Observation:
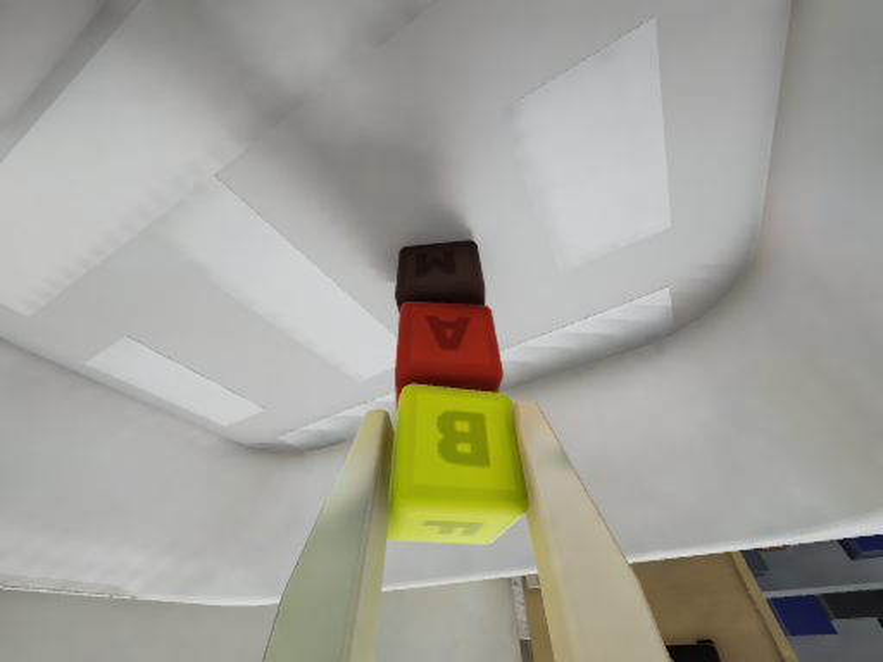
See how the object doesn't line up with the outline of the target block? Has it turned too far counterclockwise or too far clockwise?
clockwise
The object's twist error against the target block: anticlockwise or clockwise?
The twist error is clockwise.
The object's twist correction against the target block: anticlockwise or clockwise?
The twist correction is anticlockwise.
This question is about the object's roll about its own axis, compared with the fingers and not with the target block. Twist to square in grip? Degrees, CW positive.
-16°
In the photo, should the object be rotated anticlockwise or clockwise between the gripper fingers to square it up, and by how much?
It should be rotated 16° anticlockwise between the fingers.
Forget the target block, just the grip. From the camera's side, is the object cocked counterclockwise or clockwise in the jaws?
clockwise
